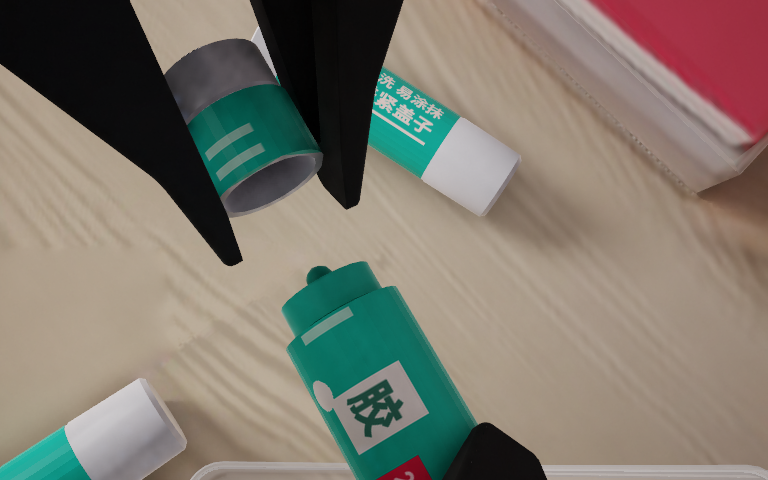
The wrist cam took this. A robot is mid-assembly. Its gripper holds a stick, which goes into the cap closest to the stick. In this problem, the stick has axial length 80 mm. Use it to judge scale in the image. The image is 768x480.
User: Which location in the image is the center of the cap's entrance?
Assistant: (270, 184)
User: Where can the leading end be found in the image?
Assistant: (313, 267)
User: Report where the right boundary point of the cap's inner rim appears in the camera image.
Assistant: (315, 160)
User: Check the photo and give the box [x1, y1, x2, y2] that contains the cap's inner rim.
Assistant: [224, 155, 315, 212]
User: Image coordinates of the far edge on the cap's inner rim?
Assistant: (278, 198)
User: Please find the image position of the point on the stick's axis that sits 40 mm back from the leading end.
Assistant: (415, 445)
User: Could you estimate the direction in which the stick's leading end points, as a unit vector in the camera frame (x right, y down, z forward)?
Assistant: [-0.50, -0.83, 0.23]
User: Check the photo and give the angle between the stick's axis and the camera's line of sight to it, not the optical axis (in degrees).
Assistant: 76 deg
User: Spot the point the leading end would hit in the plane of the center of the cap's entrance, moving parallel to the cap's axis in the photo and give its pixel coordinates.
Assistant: (267, 185)
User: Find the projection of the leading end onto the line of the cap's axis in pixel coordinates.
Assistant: (316, 266)
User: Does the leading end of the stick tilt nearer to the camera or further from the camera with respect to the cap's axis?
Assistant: Further
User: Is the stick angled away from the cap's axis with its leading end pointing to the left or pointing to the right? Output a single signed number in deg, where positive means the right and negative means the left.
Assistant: 0
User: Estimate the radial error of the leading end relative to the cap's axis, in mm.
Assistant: 0.8 mm
